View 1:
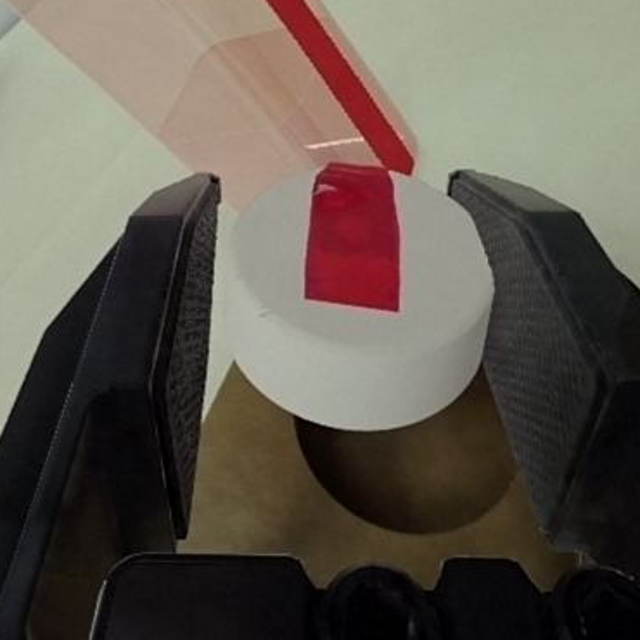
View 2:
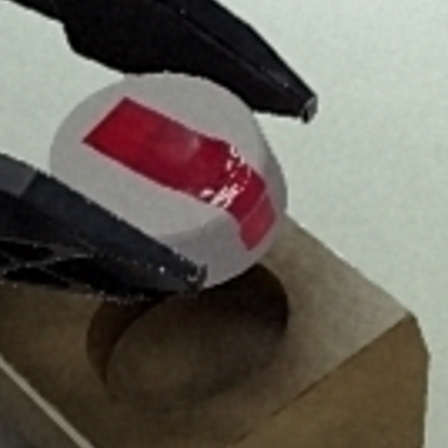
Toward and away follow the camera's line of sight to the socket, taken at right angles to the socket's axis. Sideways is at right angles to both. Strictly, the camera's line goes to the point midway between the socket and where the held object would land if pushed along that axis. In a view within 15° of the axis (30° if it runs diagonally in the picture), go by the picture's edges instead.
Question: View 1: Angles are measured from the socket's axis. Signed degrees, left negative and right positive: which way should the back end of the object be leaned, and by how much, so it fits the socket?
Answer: -4°
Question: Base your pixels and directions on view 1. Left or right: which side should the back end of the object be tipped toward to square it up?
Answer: Left
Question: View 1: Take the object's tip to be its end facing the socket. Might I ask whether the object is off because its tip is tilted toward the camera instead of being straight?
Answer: Yes
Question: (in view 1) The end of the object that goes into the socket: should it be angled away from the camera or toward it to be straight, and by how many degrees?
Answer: Away from the camera, 12°
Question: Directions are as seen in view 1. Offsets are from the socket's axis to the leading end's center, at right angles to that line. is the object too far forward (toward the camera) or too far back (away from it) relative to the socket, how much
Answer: too far back, 3 mm
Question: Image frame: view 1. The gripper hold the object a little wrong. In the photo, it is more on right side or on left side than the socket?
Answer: Left side
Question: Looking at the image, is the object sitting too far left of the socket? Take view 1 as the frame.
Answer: Yes
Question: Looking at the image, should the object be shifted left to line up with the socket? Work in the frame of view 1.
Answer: No
